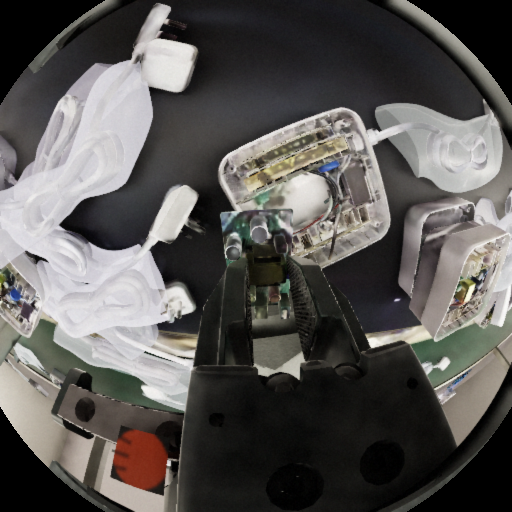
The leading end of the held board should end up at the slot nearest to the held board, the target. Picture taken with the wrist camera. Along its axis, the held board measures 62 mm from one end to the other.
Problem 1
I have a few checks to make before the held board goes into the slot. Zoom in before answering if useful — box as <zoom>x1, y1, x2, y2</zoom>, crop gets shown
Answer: <zoom>150, 180, 370, 400</zoom>
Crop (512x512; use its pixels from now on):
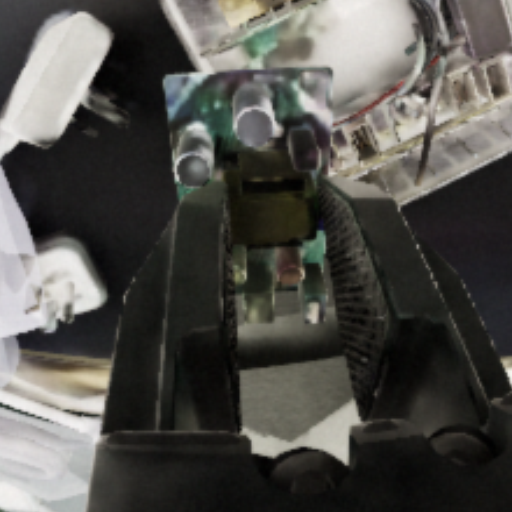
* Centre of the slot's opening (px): (279, 341)
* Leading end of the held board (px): (259, 308)
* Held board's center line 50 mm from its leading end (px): (253, 135)
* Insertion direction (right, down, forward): [0.19, 0.87, 0.45]
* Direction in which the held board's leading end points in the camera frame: [0.04, 0.86, 0.51]
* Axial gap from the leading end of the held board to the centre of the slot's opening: 0.0094 m
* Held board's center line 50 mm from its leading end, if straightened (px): (216, 134)
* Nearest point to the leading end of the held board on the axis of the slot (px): (273, 316)
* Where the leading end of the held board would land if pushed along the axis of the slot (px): (265, 332)
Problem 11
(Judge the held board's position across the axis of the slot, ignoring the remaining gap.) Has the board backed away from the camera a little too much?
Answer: Yes
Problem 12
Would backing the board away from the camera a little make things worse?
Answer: Yes
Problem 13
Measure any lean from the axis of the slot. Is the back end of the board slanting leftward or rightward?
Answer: It slants rightward.
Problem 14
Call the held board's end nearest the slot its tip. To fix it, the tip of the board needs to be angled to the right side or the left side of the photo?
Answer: It needs to be angled to the right side.
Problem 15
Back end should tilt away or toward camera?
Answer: away
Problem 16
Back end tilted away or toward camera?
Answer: toward
